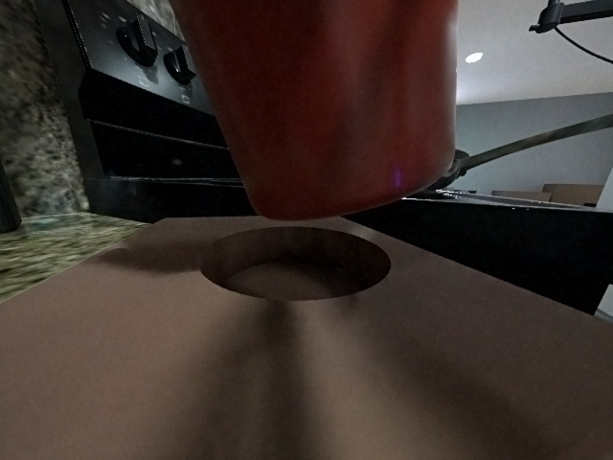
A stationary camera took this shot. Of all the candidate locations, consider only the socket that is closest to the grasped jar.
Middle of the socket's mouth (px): (297, 247)
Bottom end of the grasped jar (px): (342, 187)
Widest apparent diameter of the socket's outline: 193 px
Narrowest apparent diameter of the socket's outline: 74 px
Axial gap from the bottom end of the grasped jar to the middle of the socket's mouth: 25.6 mm
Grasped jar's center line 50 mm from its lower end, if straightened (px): (354, 37)
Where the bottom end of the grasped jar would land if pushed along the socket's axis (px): (337, 247)
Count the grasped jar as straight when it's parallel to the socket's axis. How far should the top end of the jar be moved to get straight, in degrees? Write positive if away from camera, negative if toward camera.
+9.4°
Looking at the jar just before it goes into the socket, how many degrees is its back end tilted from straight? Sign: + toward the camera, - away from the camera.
+9.4°
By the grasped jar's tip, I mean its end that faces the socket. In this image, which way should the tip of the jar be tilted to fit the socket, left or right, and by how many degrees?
Left, 17.1 degrees
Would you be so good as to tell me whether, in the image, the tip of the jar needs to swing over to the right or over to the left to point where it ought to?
It needs to swing 17.1° over to the left.
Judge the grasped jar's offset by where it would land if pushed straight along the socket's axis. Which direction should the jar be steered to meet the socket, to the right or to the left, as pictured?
It should be steered to the left.
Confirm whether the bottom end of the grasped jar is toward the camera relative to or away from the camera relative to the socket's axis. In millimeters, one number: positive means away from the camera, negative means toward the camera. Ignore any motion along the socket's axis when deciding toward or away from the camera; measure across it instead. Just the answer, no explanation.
+3.1
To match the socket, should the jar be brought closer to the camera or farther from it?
Closer
